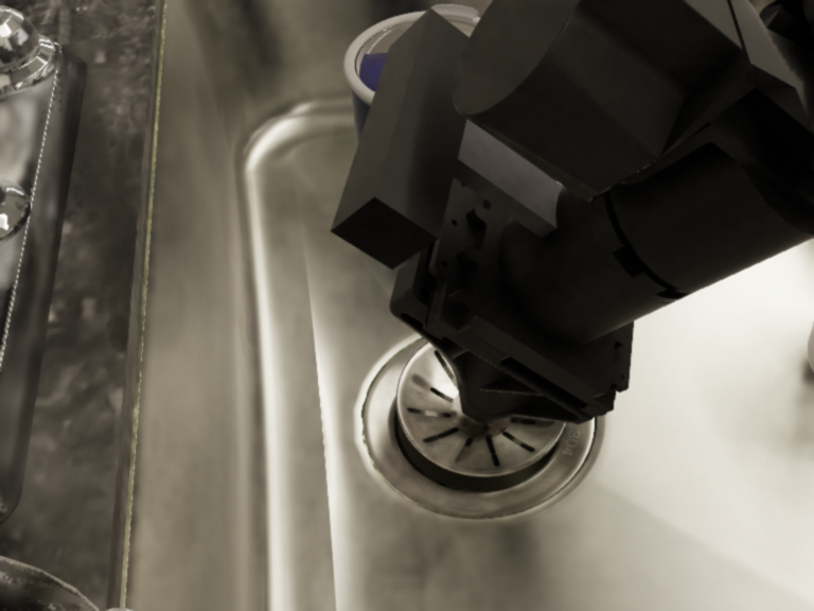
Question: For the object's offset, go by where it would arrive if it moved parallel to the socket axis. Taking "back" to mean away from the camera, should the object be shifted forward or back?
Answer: back
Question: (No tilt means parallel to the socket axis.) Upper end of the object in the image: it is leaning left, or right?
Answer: right
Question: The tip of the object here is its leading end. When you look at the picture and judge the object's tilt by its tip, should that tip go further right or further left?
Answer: The tip should go further right.
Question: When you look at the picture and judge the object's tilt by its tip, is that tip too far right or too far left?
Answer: The tip is too far left.
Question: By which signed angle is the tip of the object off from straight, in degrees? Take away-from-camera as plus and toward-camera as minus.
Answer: +5°
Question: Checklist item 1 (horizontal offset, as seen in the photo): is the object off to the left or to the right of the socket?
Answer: Right
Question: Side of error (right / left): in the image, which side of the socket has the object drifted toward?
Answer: Right
